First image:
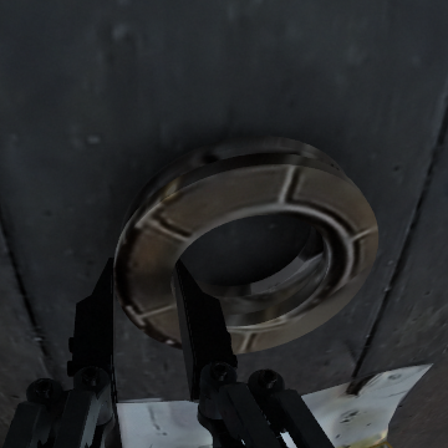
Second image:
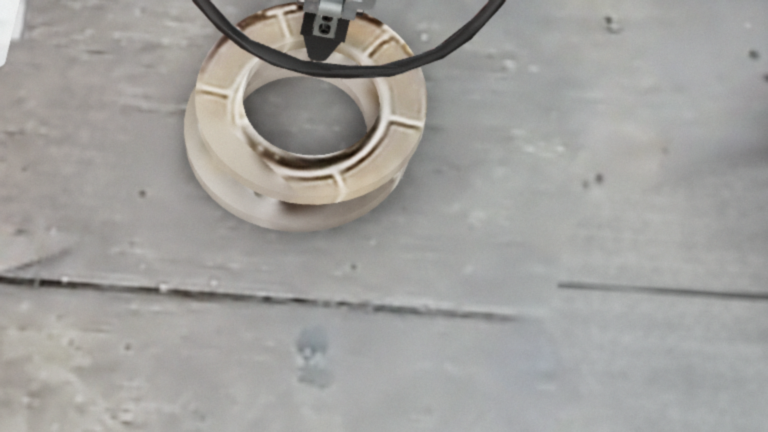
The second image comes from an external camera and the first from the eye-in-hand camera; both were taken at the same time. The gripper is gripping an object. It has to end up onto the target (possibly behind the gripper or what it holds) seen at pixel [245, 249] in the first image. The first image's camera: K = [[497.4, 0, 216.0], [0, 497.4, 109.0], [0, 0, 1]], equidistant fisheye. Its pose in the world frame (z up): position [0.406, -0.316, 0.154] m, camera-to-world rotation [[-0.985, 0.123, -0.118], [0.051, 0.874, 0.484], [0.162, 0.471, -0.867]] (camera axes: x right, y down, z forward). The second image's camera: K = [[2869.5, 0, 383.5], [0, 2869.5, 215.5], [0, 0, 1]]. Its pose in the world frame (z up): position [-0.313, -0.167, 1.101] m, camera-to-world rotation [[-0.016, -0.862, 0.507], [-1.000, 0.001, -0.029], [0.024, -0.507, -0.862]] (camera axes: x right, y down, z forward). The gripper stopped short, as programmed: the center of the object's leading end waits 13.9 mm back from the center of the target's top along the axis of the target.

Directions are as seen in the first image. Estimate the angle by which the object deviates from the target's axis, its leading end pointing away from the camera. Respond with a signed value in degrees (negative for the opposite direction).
1
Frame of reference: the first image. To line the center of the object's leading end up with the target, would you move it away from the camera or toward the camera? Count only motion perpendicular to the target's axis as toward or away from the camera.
away
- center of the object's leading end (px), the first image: [248, 264]
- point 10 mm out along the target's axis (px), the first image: [250, 266]
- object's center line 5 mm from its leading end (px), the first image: [251, 273]
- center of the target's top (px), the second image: [299, 125]
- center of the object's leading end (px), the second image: [311, 105]
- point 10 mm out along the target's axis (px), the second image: [299, 113]
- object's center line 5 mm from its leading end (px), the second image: [311, 99]
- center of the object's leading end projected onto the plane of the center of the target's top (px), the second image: [311, 121]
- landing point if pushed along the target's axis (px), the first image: [241, 240]
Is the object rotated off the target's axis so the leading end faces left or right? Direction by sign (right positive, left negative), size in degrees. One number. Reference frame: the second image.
-1
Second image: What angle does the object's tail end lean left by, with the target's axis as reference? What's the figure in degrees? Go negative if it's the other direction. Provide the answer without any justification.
-1
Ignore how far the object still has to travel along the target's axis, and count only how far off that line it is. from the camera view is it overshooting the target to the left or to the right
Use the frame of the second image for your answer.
to the right
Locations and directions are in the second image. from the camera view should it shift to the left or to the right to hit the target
to the left
